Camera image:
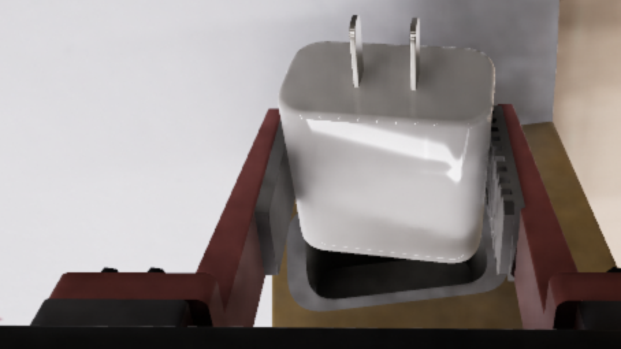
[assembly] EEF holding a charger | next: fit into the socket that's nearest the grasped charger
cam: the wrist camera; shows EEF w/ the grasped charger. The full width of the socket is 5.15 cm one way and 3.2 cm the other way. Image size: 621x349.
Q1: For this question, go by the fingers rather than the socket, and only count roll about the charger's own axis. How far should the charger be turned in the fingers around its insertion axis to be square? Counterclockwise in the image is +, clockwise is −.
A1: 7.7°
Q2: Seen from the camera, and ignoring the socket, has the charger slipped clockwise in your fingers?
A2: Yes
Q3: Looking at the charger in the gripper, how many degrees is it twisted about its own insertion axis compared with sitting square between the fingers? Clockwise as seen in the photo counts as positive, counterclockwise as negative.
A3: 7.7°
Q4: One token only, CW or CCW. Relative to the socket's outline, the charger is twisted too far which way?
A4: CW
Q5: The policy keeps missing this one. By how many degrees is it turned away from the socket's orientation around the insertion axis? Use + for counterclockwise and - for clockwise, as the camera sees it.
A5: -15.4°
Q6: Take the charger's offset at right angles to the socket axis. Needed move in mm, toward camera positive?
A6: -4 mm
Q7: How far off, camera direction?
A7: 4 mm too close to the camera.
